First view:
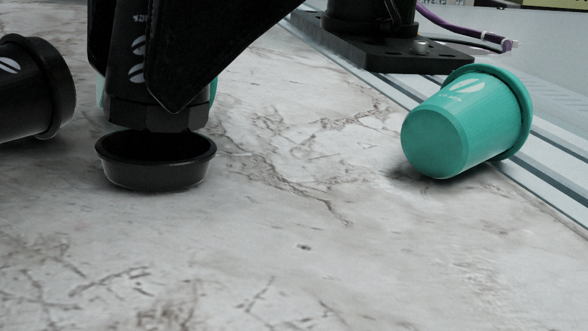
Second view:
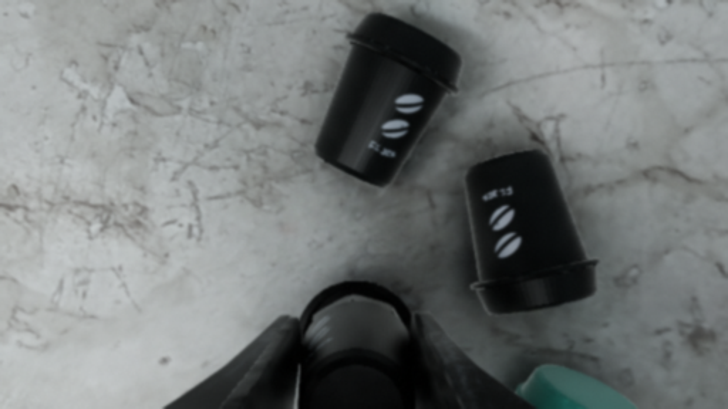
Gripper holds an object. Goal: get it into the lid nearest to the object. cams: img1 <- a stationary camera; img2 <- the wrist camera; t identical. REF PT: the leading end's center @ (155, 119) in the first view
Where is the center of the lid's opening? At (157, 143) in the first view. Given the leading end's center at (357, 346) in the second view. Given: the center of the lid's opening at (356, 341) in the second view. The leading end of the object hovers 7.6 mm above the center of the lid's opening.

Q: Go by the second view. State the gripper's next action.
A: Swing the object's rear end 4.5° up in the image, pivoting on its leading end. Then guide it straight in.
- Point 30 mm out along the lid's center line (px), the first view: (158, 44)
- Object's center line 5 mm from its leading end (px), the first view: (156, 103)
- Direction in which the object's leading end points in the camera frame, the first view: [-0.14, 0.95, 0.28]
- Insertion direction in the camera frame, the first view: [-0.08, 0.94, 0.33]
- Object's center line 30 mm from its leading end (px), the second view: (356, 389)
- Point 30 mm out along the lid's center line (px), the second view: (355, 371)
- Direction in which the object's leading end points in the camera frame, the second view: [-0.01, -0.08, 1.00]
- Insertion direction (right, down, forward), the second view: [0.00, 0.00, 1.00]
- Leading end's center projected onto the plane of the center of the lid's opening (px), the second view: (357, 339)
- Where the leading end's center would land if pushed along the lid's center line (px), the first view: (154, 143)
